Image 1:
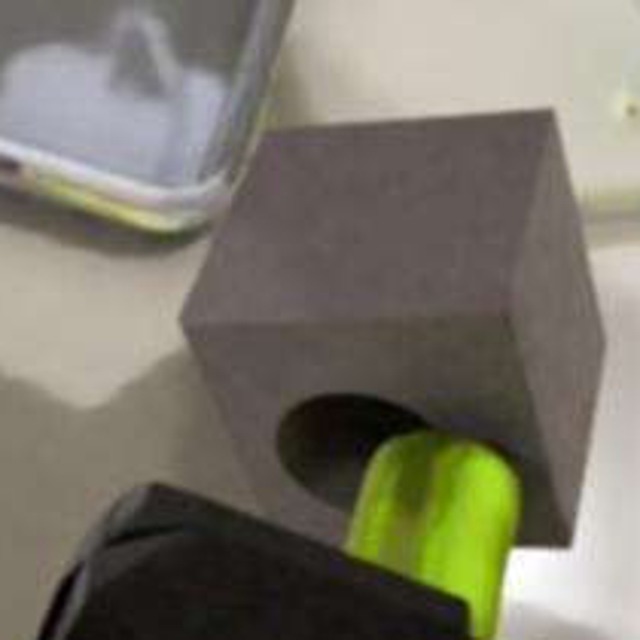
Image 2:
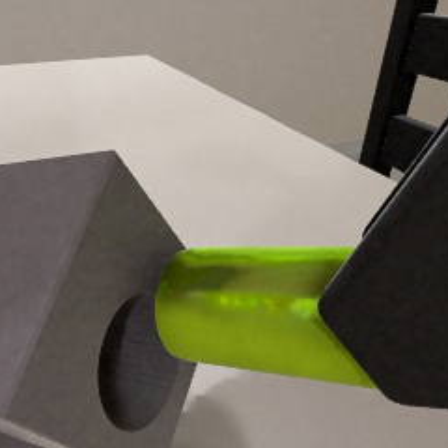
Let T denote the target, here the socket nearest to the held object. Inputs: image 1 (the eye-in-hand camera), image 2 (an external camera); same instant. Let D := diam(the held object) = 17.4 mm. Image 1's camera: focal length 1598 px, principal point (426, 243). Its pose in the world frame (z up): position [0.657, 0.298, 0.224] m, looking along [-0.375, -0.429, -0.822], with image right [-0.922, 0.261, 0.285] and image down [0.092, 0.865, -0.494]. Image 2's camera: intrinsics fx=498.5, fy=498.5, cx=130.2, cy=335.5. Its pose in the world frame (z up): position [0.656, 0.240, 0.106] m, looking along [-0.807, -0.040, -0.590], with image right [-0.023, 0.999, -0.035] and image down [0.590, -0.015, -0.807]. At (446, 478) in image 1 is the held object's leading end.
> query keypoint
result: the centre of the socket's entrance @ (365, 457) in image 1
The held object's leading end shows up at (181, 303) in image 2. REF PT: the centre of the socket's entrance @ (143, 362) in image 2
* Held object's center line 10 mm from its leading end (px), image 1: (429, 548)
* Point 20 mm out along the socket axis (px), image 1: (322, 598)
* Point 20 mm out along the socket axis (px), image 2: (268, 384)
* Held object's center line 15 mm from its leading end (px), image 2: (275, 310)
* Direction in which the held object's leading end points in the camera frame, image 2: [-0.80, -0.10, 0.59]
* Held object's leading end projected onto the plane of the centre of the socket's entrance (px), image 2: (164, 302)
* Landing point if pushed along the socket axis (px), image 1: (451, 456)
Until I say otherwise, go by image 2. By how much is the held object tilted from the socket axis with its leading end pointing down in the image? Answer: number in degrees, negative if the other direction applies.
1
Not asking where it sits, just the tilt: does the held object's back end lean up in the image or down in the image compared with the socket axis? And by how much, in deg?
Up, 1°
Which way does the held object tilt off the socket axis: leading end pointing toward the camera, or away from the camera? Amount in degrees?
0°
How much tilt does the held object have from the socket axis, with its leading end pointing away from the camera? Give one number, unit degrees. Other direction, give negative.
0
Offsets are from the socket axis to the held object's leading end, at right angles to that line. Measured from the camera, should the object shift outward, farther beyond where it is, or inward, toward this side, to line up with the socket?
Inward
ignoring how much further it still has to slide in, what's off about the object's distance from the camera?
it's too far
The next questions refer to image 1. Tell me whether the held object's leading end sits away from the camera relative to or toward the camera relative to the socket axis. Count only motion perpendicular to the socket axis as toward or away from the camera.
Toward
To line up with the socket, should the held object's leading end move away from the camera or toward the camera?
Away
